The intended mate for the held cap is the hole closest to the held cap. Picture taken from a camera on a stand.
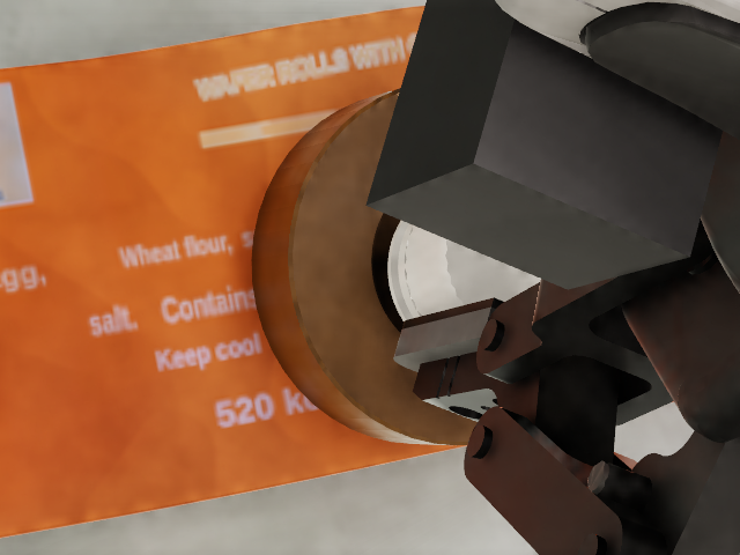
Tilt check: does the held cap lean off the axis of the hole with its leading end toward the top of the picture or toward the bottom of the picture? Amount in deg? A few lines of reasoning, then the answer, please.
Leading end at (469, 271)
10 mm back along its center line: (495, 263)
If it were straight, that would be at (493, 268)
The difference has a component of 5.1 px toward the top of the picture
At about 5.83 px/mm, that's 5.1 / 5.83 = 0.9 mm
Its tail end leans asin(0.9 / 10) = 5° that way, so its leading end points toward the bottom of the picture
Final answer: 5° down
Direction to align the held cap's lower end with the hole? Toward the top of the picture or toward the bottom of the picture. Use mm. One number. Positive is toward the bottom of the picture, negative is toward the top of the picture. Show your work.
Leading end at (469, 271), hole at (461, 261)
Gap along the axis ≈ 2.2 mm
Pushed straight in, it lands at (464, 272)
Its miss has a component of 11.0 px toward the bottom of the picture
Scale that way ≈ 5.68 px/mm
Offset = 11.0 / 5.68 = 1.9 mm
Final answer: -1.9
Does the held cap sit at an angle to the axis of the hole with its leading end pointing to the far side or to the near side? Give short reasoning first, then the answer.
Leading end at (469, 271)
10 mm back along its center line: (495, 263)
If it were straight, that would be at (493, 268)
The difference has a component of 2.0 px to the far side
At about 5.29 px/mm, that's 2.0 / 5.29 = 0.4 mm
Its tail end leans asin(0.4 / 10) = 2° that way, so its leading end points to the near side
Final answer: Near side
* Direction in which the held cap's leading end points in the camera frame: [-0.40, 0.14, 0.91]
